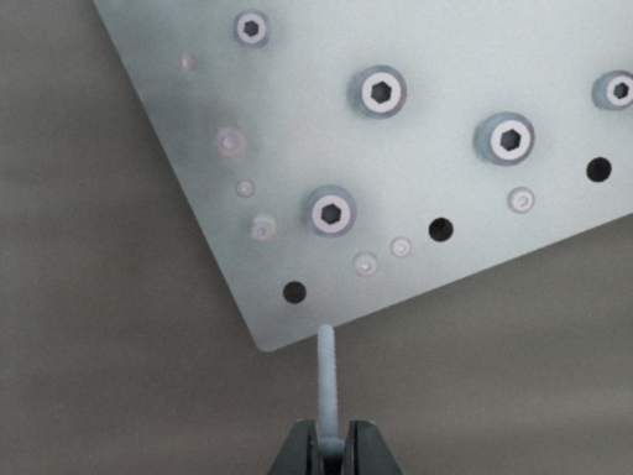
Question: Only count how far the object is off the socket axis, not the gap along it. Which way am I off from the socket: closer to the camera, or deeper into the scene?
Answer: Closer to the camera.

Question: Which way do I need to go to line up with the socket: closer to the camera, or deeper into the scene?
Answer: Deeper into the scene.

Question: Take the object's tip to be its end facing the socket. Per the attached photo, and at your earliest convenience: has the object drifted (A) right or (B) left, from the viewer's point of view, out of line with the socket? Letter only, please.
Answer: A

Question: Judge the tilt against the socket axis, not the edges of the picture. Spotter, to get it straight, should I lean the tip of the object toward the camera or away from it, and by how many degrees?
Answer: Away from the camera, 13°
